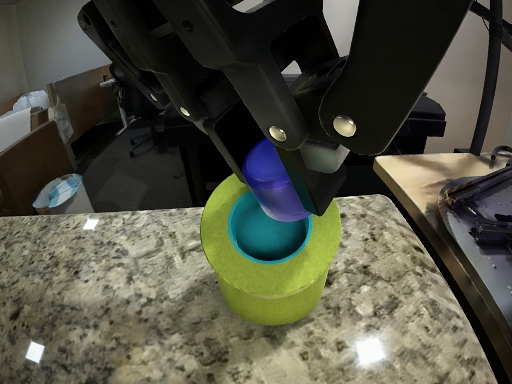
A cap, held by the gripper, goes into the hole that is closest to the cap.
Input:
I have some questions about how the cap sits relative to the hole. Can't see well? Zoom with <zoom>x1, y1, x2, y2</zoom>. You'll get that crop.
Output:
<zoom>200, 100, 400, 300</zoom>
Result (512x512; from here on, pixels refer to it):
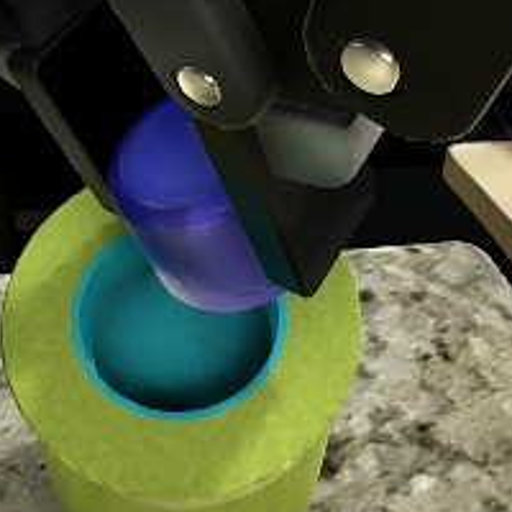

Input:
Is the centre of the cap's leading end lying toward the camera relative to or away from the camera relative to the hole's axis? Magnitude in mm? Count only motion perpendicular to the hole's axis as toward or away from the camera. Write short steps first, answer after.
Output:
Leading end at (238, 234), hole at (178, 313)
Gap along the axis ≈ 8.0 mm
Pushed straight in, it lands at (237, 255)
Its miss has a component of 56.8 px away from the camera
Scale that way ≈ 5.14 px/mm
Offset = 56.8 / 5.14 = 11.1 mm
So: Away, 11.1 mm

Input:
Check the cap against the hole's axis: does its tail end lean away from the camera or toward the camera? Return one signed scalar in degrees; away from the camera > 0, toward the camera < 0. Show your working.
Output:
Leading end at (238, 234)
20 mm back along its center line: (201, 155)
If it were straight, that would be at (242, 169)
The difference has a component of 20.0 px away from the camera
At about 5.62 px/mm, that's 20.0 / 5.62 = 3.6 mm
Its tail end leans asin(3.6 / 20) = 10° that way, so its leading end points toward the camera
So: 10

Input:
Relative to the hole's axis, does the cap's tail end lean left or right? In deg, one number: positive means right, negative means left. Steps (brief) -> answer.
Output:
Leading end at (238, 234)
20 mm back along its center line: (201, 155)
If it were straight, that would be at (242, 169)
The difference has a component of 39.9 px left
At about 6.8 px/mm, that's 39.9 / 6.8 = 5.9 mm
Its tail end leans asin(5.9 / 20) = 17° that way, so its leading end points right
So: -17
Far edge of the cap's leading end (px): (238, 169)
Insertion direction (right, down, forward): [0.10, 0.47, 0.88]
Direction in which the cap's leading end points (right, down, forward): [0.38, 0.59, 0.71]
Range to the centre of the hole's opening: 11.5 cm
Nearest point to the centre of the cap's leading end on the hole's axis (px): (176, 295)
